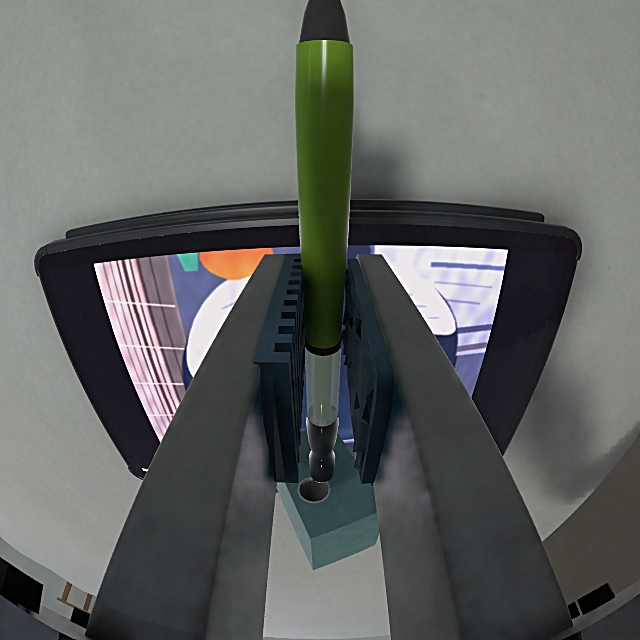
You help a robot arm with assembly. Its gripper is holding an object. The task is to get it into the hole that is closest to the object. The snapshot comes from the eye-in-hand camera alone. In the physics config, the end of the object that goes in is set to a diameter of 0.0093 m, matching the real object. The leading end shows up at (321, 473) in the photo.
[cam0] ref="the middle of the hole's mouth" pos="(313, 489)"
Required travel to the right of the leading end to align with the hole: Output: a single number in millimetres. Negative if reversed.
-3.3
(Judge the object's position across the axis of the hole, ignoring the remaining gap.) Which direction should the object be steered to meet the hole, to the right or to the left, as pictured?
It should be steered to the left.
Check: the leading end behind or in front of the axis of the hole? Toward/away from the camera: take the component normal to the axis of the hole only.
Behind
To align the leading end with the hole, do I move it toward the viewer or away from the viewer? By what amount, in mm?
Toward, 2.6 mm
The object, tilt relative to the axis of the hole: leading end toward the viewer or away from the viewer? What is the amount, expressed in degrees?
Away, 8 deg
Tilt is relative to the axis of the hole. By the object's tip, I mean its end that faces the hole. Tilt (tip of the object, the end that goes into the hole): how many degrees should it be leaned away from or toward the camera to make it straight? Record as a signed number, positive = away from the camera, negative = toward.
-8°
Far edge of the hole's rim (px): (313, 477)
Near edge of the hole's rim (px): (313, 501)
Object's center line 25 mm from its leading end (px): (322, 441)
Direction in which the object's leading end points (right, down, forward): [0.00, 0.80, 0.60]
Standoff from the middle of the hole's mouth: 8.0 mm
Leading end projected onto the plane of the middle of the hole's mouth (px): (321, 484)
